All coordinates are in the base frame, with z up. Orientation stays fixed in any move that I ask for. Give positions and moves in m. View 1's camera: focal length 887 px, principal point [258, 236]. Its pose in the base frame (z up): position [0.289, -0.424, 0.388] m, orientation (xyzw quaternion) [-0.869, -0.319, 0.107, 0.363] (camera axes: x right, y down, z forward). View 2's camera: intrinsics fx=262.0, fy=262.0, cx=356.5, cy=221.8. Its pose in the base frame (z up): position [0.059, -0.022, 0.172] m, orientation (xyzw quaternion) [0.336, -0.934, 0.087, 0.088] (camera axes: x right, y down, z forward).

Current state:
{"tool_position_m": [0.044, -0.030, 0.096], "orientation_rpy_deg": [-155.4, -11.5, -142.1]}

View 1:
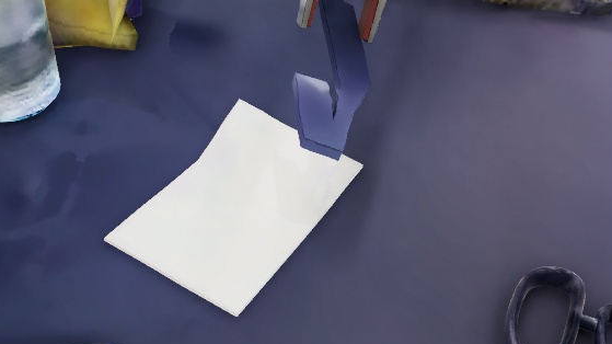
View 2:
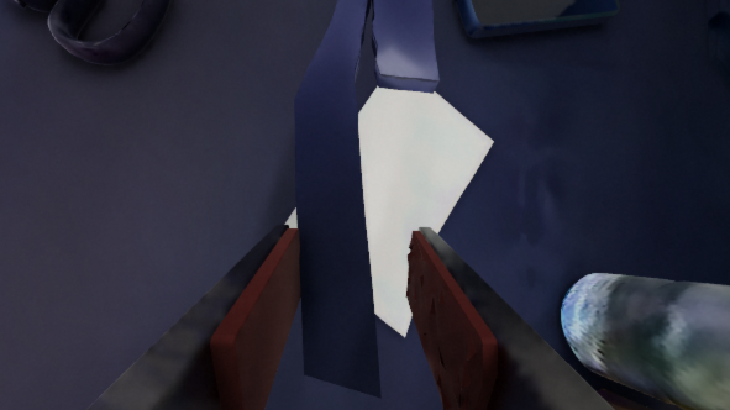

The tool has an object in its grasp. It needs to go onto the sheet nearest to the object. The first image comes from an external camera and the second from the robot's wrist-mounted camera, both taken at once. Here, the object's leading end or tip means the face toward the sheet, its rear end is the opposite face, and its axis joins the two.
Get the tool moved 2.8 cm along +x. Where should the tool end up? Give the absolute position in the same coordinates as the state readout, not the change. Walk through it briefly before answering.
Now at [0.044, -0.030, 0.096]
Move by [0.028, 0.000, 0.000]
x: 0.044 + 0.028 = 0.072
y: -0.030 + 0.000 = -0.030
z: 0.096 + 0.000 = 0.096
Answer: [0.072, -0.030, 0.096]
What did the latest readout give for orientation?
[-155.4, -11.5, -142.1]
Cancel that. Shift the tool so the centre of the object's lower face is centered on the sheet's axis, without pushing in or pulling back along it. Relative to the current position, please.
[-0.035, -0.036, 0.000]
